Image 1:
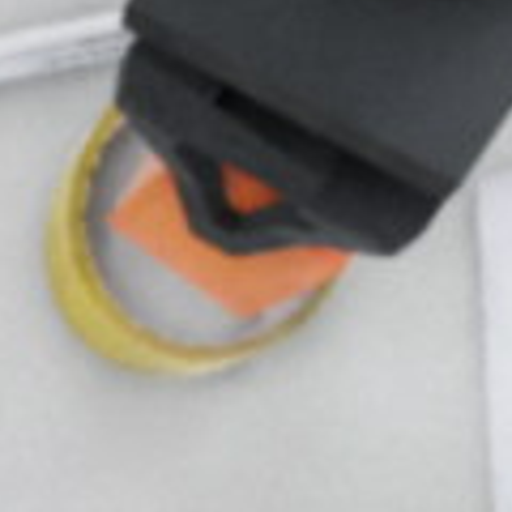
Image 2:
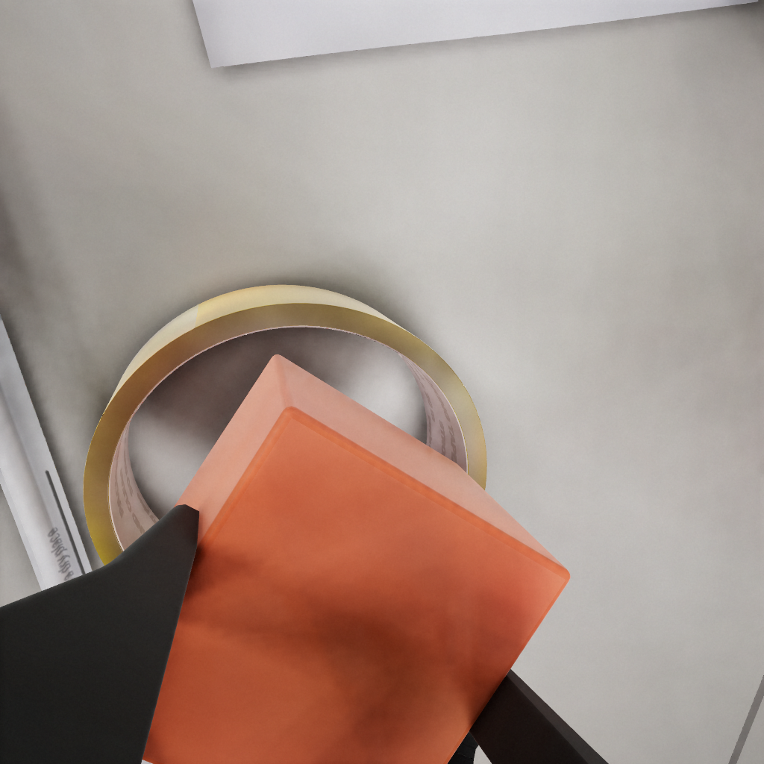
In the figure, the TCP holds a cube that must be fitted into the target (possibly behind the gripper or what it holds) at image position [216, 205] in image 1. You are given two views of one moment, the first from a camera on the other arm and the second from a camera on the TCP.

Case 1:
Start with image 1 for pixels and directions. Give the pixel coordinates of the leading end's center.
(220, 202)
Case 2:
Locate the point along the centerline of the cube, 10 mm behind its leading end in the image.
(238, 188)
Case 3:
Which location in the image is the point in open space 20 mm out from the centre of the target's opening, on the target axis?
(244, 181)
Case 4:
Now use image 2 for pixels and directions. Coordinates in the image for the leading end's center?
(307, 509)
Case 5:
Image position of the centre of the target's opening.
(299, 491)
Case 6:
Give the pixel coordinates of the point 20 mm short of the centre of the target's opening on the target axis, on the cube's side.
(310, 538)
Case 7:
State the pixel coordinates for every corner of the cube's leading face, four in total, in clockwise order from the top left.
(271, 349), (462, 464), (339, 653), (139, 559)
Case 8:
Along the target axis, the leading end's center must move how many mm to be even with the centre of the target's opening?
6.4 mm
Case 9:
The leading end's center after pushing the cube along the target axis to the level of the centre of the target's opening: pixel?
(304, 496)
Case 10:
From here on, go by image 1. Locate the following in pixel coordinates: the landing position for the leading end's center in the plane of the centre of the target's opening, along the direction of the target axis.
(212, 209)
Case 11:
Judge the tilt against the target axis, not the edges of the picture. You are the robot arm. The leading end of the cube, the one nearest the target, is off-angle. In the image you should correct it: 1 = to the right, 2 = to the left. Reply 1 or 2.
1
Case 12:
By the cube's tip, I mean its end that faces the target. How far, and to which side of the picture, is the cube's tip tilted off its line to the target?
6° to the left
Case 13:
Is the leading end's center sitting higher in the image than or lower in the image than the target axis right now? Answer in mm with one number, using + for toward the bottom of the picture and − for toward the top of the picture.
0.9
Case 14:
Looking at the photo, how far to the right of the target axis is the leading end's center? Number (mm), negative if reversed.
-1.3
